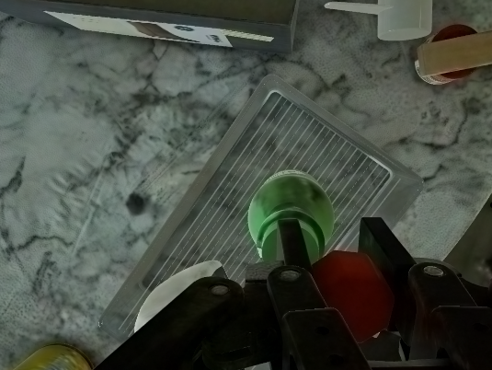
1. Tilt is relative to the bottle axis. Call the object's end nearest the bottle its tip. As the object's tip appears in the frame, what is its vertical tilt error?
Tip tilted up
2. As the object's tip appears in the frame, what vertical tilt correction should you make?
Tip tilted down
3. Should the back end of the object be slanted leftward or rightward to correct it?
It should be slanted leftward.
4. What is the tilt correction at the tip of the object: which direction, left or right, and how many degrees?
Right, 7°
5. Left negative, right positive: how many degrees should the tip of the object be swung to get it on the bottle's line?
7°
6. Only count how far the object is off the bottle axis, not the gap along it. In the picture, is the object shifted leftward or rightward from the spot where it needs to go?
It's shifted rightward.
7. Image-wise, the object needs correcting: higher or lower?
Higher
